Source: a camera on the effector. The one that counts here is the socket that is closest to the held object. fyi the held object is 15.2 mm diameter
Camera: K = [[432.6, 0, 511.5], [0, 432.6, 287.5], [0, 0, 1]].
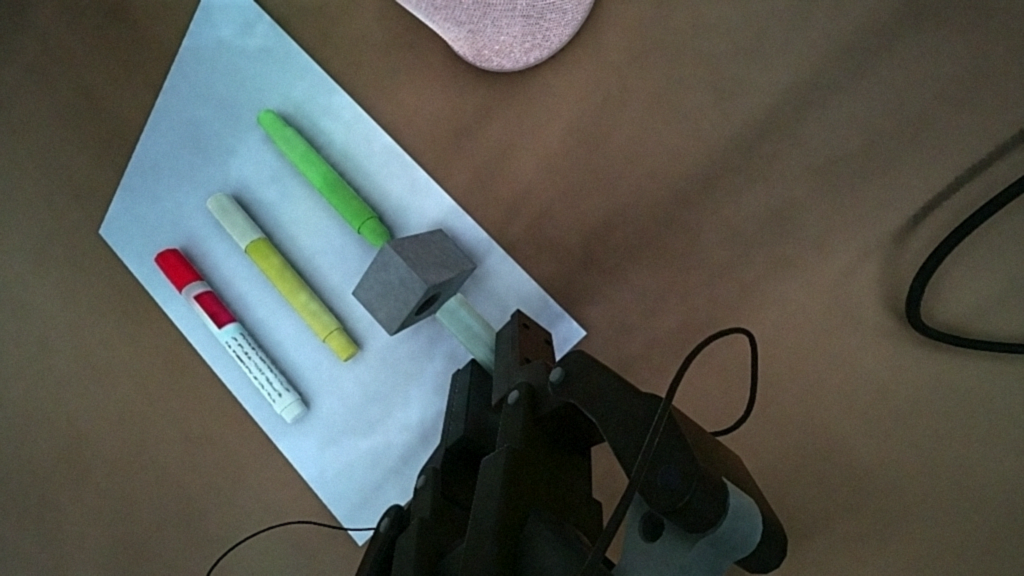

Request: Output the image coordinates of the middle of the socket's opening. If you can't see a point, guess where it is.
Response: x=428, y=303
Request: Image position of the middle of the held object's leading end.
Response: x=447, y=304
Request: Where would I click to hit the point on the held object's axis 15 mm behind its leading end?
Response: x=470, y=328
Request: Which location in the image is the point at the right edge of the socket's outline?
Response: x=441, y=291
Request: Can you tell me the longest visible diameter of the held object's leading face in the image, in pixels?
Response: 34
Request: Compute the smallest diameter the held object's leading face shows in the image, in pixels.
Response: 6
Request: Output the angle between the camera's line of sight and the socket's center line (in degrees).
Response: 76.8
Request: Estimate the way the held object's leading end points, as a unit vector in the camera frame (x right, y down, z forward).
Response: [-0.70, -0.71, 0.09]
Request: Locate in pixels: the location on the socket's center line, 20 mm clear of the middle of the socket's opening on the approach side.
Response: x=457, y=334
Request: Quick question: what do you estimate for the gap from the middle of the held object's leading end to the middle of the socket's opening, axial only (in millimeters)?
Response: 8
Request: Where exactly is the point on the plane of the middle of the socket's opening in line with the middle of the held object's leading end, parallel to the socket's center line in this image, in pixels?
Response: x=434, y=291
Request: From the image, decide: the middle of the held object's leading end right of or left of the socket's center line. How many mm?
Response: 6 mm right
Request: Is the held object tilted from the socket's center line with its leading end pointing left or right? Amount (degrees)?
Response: 0.3° left
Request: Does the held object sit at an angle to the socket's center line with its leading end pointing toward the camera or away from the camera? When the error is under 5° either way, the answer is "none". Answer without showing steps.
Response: none
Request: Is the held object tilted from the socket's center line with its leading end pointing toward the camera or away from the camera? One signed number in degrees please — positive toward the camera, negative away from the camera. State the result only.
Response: +2.0
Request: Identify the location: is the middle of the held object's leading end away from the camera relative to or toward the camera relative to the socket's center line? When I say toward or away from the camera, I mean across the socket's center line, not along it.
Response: toward
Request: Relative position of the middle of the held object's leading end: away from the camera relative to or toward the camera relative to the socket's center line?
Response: toward
